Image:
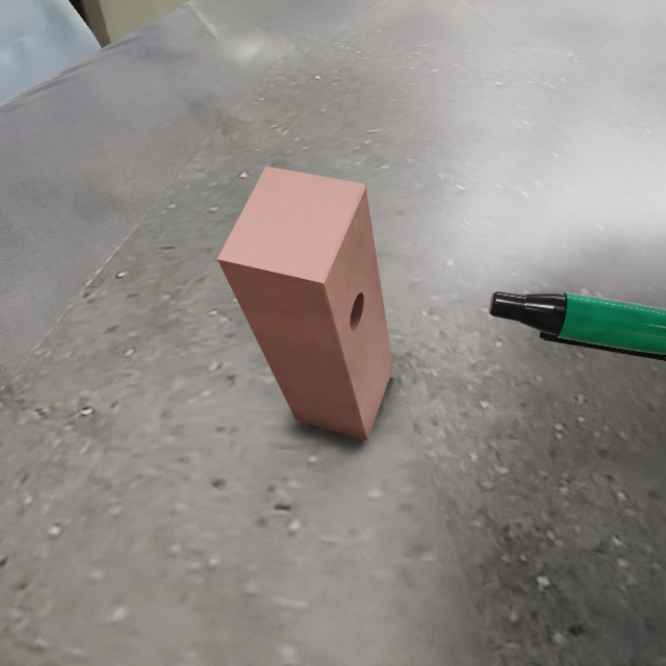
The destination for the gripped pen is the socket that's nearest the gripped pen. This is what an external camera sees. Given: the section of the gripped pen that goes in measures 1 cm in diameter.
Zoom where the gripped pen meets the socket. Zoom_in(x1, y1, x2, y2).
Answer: zoom_in(276, 100, 666, 490)
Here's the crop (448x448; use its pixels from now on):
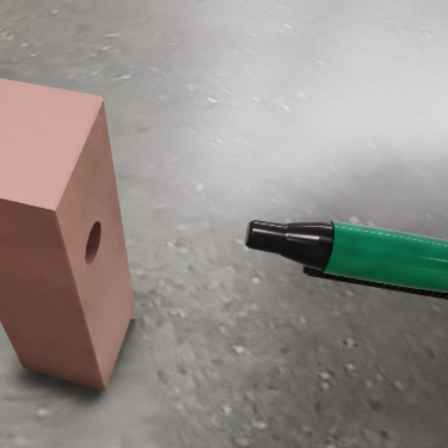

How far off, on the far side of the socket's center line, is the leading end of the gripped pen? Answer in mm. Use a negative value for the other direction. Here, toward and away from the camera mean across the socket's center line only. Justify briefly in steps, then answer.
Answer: Leading end at (247, 233), socket at (93, 243)
Gap along the axis ≈ 33.4 mm
Pushed straight in, it lands at (106, 202)
Its miss has a component of 3.5 px further from the camera
Scale that way ≈ 1.12 px/mm
Offset = 3.5 / 1.12 = 3.1 mm
So: +3.1

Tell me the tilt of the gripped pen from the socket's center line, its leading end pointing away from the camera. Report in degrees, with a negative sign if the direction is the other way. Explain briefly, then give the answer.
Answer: If it were straight, the gripped pen would be seen about 85° from end-on
It's seen about 97° from end-on
Its back end leans 97 - 85 = 12° further from the camera, so its leading end points nearer to the camera
So: -12
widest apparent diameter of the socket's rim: 46 px
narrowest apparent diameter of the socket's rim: 12 px
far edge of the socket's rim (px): (99, 244)
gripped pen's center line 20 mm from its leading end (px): (337, 248)
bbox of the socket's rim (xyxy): [85, 221, 101, 265]
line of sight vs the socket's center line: 75 deg
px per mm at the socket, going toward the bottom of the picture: 4.3
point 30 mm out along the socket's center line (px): (220, 273)
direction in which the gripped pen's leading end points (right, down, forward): [-0.98, -0.17, 0.09]
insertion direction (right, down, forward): [-0.93, -0.23, 0.29]
